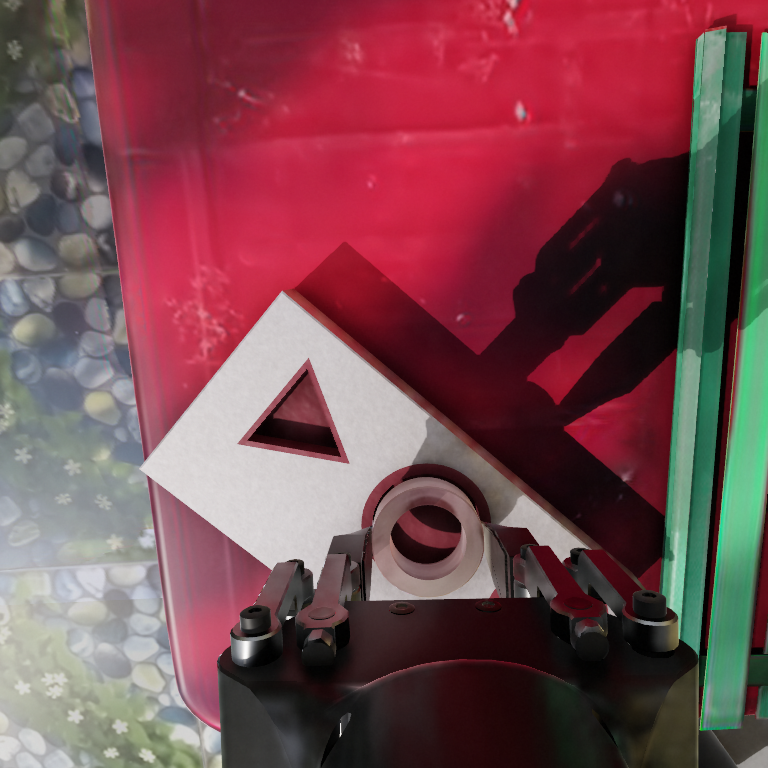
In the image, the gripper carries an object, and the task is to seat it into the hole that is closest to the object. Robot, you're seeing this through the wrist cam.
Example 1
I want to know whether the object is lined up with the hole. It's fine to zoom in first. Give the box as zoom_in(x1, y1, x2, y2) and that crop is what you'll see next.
zoom_in(310, 420, 530, 640)
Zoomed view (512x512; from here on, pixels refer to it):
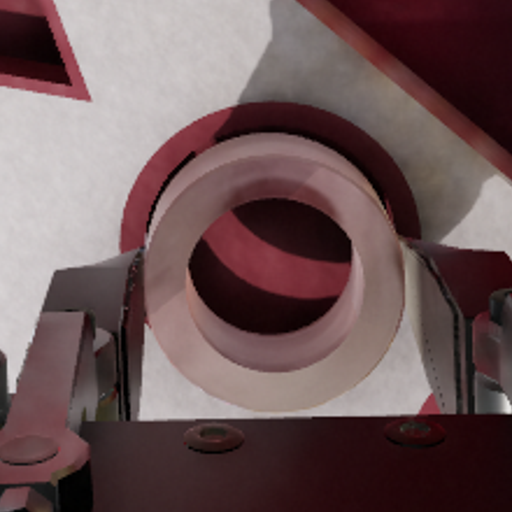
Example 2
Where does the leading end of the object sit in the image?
[269, 253]
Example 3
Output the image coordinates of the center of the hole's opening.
[270, 245]
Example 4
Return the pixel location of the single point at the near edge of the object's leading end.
[252, 133]
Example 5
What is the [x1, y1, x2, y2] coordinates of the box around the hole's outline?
[145, 126, 394, 359]
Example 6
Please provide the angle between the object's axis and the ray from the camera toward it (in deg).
17.6 degrees
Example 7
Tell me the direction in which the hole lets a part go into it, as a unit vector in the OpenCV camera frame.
[0.01, -0.19, 0.98]
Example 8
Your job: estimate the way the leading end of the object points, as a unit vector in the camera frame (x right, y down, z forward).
[0.02, -0.06, 1.00]
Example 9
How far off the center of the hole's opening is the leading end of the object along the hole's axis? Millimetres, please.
4 mm
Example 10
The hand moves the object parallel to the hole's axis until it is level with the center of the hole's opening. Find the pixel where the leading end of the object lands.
[268, 242]
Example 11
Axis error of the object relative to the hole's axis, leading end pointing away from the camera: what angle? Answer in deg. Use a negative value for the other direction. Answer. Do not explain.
7.4
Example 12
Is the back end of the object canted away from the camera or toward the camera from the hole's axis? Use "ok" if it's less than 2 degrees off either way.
Toward
